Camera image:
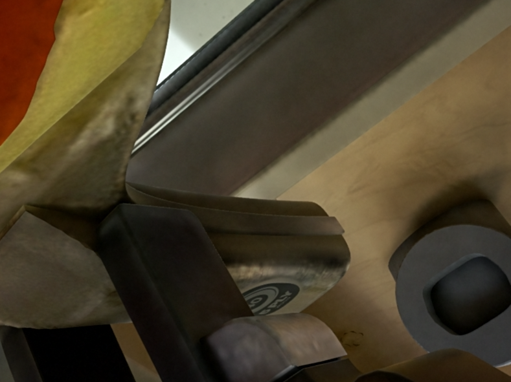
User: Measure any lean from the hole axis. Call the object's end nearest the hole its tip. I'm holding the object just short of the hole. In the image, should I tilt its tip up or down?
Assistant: Down

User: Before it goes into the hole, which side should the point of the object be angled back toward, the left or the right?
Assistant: It should be angled back toward the left.

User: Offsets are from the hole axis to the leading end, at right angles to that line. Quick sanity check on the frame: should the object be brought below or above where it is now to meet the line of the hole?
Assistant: Below

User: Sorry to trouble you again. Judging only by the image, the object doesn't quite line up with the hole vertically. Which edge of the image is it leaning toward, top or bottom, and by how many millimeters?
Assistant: Top, 1.0 mm

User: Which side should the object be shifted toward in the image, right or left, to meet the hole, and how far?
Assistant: Right, 11.4 mm
